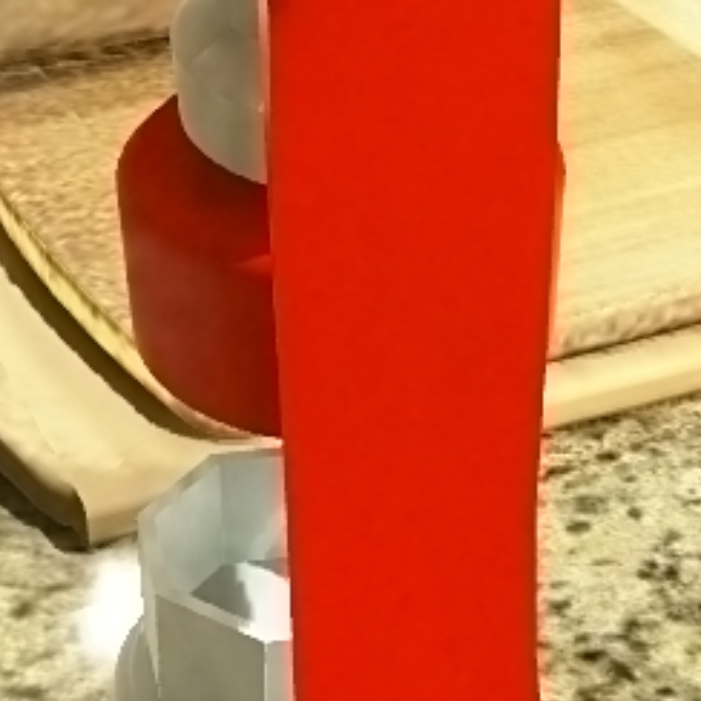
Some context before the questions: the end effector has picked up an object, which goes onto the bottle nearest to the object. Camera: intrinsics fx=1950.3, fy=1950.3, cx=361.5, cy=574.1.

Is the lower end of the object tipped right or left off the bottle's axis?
Right
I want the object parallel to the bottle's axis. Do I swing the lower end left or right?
Left
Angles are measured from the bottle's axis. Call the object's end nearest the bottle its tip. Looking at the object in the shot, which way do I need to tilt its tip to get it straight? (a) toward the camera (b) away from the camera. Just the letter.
a
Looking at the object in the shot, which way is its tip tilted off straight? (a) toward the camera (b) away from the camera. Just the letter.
b
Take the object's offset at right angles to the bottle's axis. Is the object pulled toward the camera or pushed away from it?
pushed
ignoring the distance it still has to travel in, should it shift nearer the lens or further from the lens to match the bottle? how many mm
nearer the lens, 3.2 mm
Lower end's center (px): (344, 310)
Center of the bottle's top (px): (298, 535)
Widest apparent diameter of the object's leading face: 423 px
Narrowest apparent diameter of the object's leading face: 246 px
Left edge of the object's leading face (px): (132, 314)
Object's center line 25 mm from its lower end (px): (336, 13)
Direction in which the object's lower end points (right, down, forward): [0.01, 0.73, 0.68]
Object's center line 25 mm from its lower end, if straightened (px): (351, 2)
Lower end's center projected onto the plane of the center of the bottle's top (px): (339, 512)
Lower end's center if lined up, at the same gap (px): (299, 331)
